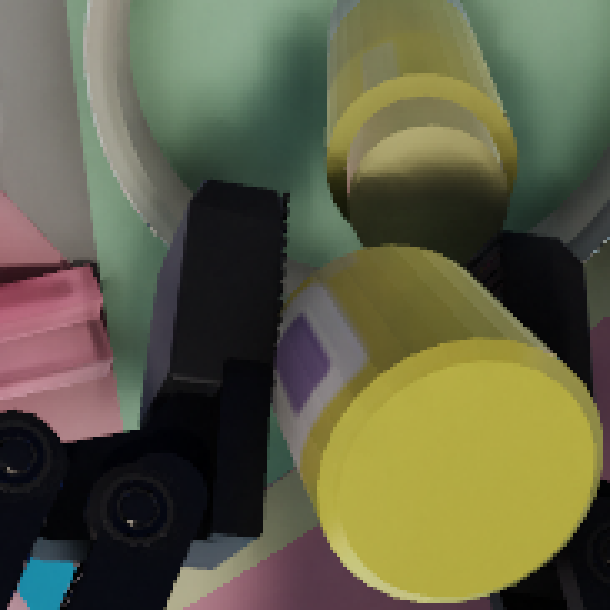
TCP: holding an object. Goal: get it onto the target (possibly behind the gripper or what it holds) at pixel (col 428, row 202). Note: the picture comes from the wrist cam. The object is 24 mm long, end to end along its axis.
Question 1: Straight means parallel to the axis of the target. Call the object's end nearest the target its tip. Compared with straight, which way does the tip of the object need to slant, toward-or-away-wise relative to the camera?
Toward the camera
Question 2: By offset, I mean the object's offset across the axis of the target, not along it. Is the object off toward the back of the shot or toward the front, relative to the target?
Toward the back
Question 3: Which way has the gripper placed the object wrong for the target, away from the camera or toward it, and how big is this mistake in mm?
Away from the camera, 4.7 mm.
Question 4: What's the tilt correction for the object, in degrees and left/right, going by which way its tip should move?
13° right
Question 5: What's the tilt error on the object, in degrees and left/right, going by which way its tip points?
13° left
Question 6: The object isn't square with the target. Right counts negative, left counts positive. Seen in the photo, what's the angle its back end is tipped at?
-13°
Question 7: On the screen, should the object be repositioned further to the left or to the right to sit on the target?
It should be repositioned further to the right.
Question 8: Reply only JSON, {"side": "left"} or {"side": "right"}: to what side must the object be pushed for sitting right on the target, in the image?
{"side": "right"}
